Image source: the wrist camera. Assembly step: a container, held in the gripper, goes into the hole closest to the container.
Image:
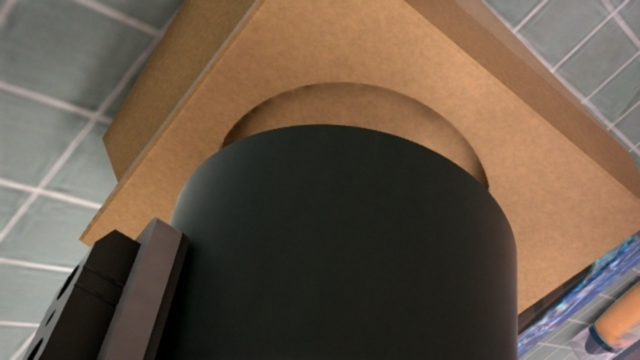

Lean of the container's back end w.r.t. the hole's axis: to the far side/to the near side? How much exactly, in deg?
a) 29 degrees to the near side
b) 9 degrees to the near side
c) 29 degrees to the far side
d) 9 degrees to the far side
d
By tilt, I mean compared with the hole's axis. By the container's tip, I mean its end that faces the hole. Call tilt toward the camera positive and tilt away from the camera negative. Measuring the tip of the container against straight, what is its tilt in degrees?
+9°
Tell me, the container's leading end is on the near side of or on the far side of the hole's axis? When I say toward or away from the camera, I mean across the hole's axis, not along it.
near side
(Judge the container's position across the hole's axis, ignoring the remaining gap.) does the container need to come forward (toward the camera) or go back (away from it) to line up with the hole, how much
back, 12.0 mm
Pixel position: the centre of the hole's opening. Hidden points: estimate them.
(346, 211)
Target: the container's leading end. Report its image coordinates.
(339, 261)
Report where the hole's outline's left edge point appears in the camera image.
(208, 186)
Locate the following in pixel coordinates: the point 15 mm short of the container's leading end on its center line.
(330, 315)
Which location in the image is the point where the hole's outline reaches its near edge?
(369, 84)
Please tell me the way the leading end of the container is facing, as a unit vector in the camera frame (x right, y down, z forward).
[0.15, -0.66, 0.74]
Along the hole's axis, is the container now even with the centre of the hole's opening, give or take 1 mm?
no
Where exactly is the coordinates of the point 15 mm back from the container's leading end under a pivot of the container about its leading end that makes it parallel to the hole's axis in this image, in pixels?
(331, 307)
